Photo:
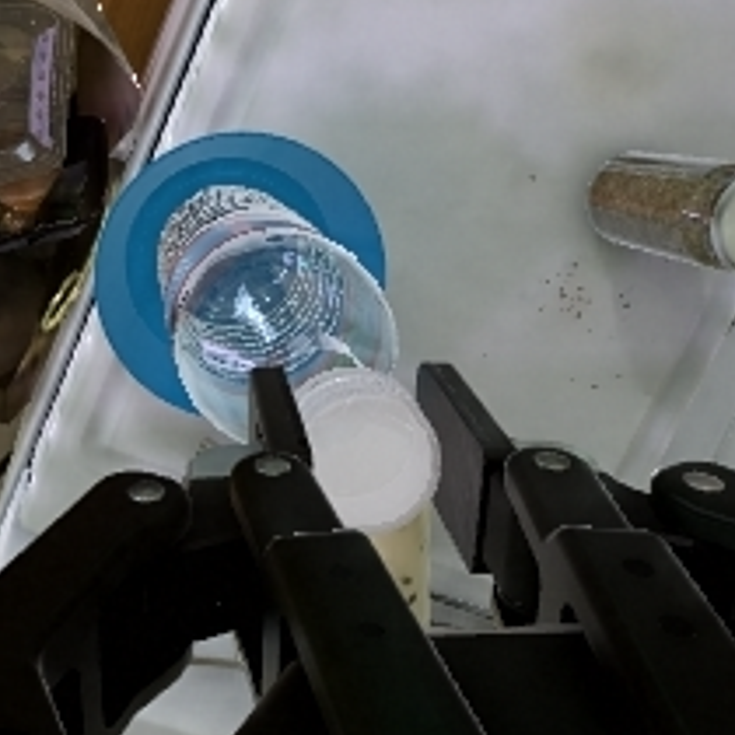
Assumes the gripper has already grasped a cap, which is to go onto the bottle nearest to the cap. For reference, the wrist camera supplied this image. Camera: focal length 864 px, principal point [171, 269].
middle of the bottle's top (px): [323, 400]
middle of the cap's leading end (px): [350, 438]
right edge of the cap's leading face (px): [424, 438]
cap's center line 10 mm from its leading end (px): [361, 456]
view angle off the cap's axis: 22°
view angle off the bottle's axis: 24°
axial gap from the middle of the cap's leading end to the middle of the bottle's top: 33.1 mm
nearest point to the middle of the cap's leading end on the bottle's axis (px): [364, 457]
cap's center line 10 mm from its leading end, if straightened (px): [365, 458]
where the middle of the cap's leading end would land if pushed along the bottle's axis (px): [311, 383]

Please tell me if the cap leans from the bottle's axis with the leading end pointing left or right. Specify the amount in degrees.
4° right

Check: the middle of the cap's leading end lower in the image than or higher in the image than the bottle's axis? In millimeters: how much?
4.1 mm higher
